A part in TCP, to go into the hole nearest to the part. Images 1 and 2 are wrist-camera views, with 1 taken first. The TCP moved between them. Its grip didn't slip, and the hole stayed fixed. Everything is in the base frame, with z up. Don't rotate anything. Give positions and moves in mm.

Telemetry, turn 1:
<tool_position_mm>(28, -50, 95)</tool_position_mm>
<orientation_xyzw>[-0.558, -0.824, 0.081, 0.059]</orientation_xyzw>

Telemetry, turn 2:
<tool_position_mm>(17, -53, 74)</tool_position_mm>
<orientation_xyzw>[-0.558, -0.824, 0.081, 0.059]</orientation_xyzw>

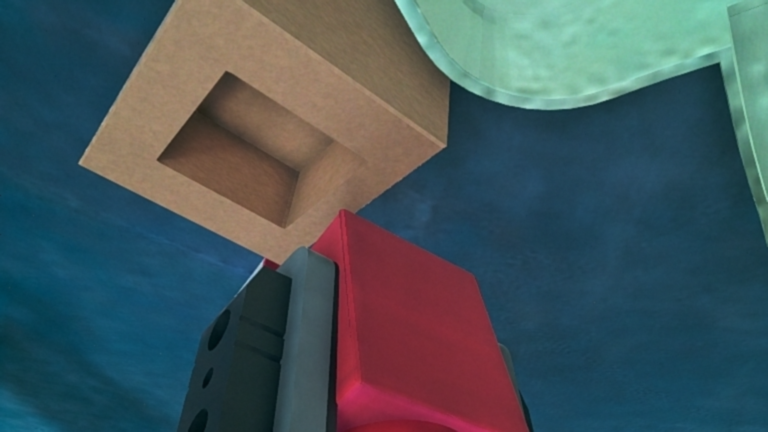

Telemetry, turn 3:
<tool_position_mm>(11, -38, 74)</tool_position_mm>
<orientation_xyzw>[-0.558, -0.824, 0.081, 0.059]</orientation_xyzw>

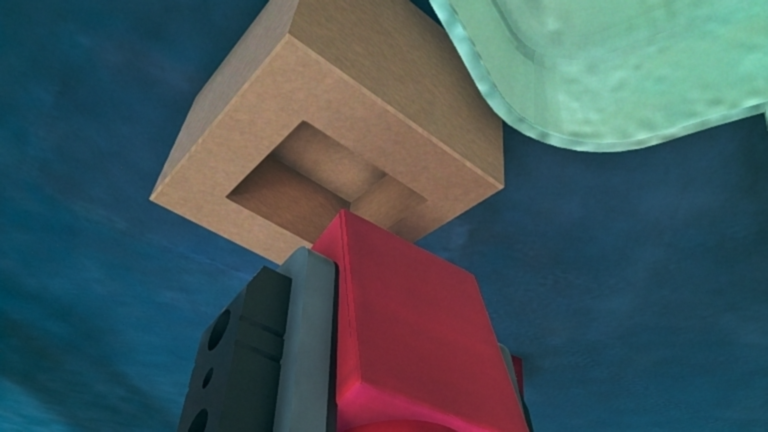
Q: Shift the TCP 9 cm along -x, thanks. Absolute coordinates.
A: (-79, -38, 74)

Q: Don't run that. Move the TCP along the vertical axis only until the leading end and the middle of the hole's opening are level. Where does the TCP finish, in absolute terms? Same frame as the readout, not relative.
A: (11, -38, 51)

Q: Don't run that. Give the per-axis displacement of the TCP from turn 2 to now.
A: (-6, 15, 0)
